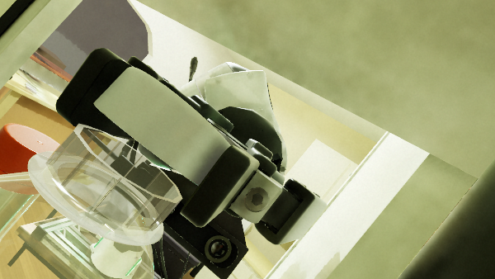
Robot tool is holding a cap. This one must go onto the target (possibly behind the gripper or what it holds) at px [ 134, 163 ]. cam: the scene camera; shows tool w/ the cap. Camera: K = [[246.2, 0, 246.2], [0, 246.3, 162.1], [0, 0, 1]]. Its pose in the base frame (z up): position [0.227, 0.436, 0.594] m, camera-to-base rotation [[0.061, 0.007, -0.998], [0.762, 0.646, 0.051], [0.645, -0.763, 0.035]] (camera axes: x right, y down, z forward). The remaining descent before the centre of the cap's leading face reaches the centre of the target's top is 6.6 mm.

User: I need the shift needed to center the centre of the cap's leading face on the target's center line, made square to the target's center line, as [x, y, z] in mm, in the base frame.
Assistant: [1.7, -2.2, 0.0]
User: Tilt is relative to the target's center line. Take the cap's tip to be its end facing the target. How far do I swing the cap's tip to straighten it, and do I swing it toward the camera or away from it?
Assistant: 6°, away from the camera
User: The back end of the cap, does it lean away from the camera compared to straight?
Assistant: Yes
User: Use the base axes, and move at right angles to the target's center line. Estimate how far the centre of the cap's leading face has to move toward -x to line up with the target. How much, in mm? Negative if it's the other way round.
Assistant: -2
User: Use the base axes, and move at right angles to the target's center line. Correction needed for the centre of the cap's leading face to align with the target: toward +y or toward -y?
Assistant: -y
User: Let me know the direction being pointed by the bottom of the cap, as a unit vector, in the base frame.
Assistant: [0.10, 0.03, -0.99]
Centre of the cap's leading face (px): (157, 151)
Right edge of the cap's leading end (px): (209, 190)
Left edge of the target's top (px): (79, 123)
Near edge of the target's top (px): (120, 177)
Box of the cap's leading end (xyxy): [93, 103, 210, 192]
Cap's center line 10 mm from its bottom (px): (178, 125)
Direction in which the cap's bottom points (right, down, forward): [-0.61, 0.78, -0.14]
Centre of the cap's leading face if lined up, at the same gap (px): (149, 146)
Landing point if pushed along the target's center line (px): (142, 168)
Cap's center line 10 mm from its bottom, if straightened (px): (179, 125)
